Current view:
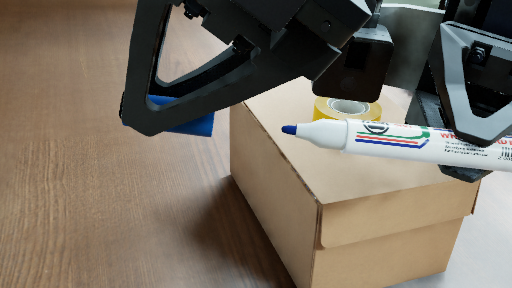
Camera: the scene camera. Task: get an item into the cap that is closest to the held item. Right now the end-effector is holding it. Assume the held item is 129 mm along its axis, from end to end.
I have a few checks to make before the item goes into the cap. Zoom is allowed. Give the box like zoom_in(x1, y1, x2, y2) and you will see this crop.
zoom_in(170, 30, 370, 230)
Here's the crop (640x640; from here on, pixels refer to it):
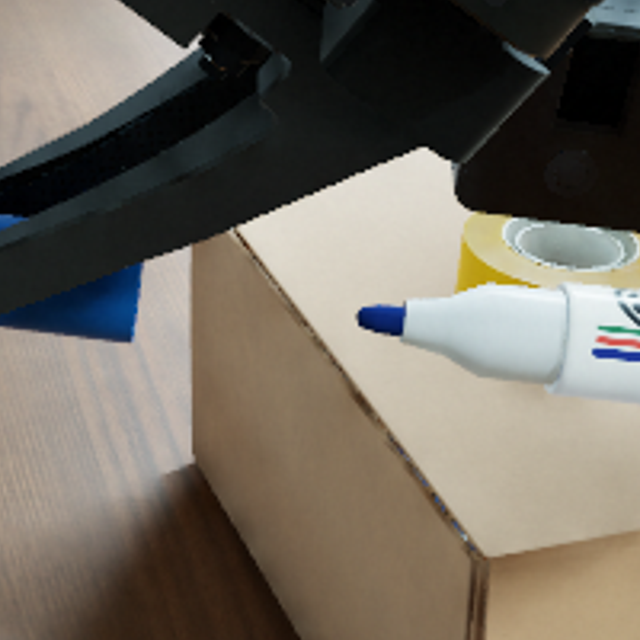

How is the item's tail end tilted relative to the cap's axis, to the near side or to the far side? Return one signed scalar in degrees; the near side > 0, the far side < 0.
0

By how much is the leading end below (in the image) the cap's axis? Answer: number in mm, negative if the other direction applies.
0.2
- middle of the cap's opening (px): [139, 288]
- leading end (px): [355, 316]
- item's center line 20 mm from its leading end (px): [500, 332]
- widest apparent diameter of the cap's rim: 99 px
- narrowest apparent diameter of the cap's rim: 3 px
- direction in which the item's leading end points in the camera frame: [-0.99, -0.11, -0.06]
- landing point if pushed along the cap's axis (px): [138, 289]
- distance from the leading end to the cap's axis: 3.7 mm
